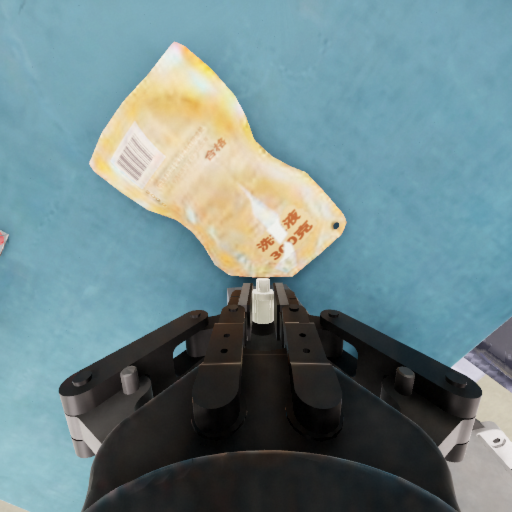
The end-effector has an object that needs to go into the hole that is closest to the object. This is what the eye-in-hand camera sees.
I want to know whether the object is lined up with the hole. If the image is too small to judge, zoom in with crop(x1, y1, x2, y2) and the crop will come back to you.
crop(210, 270, 310, 370)
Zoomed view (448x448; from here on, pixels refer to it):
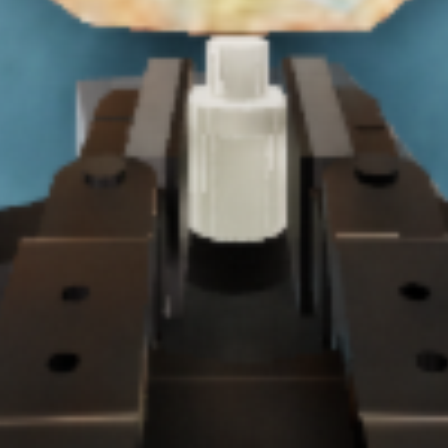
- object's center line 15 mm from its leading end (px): (237,127)
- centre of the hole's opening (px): (232,254)
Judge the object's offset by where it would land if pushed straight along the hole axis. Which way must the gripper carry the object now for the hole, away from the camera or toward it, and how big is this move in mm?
Toward the camera, 2.0 mm.
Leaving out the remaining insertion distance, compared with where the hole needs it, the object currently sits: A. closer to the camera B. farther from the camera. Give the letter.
B
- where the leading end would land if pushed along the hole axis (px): (236,247)
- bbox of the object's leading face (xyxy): [187, 209, 285, 243]
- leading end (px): (236,225)
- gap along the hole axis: 3.7 mm
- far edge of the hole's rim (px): (233,219)
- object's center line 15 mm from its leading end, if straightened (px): (238,135)
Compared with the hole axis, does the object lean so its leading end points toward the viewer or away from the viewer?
toward
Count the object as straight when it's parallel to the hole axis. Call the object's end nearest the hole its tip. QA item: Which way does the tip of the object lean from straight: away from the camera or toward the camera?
The tip leans 13° toward the camera.
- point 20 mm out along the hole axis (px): (235,134)
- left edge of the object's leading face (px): (187,224)
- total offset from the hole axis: 2.1 mm
